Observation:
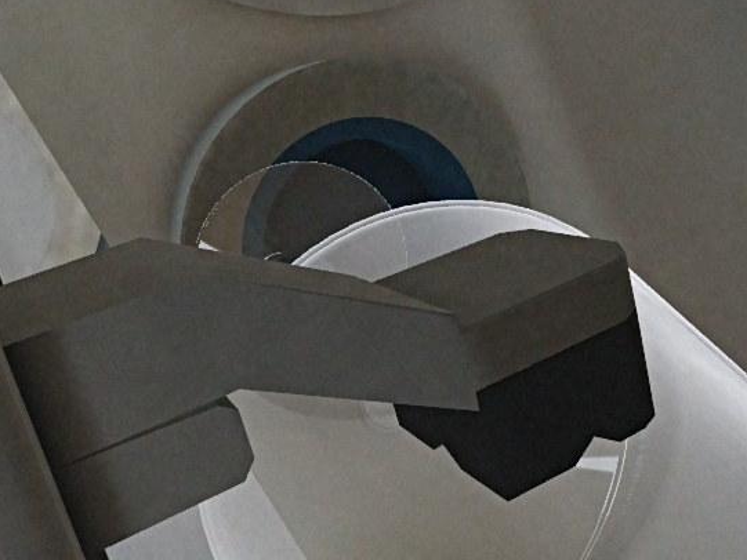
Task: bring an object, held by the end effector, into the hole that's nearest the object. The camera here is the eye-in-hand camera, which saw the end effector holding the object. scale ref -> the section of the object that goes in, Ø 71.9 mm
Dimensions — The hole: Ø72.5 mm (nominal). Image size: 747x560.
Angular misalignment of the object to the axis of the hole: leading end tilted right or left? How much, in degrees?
4° right
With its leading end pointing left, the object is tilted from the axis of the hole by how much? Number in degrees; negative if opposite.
-4
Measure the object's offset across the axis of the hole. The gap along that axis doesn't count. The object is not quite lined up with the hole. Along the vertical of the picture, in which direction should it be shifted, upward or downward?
Upward
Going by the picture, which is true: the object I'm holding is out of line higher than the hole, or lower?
lower
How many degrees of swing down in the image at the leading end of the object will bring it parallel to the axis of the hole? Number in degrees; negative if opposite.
+1
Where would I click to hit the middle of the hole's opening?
(366, 244)
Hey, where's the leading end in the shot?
(301, 269)
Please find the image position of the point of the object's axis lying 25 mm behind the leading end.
(316, 287)
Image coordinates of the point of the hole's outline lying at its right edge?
(464, 240)
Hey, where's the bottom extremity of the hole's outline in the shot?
(365, 346)
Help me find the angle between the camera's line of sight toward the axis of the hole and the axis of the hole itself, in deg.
21
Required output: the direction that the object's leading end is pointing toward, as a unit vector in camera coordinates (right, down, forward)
[-0.18, -0.16, 0.97]
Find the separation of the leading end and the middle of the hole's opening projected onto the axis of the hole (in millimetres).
4
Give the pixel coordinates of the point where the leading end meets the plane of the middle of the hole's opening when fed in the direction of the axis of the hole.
(299, 267)
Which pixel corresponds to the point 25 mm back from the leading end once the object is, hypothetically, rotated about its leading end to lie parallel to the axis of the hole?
(322, 285)
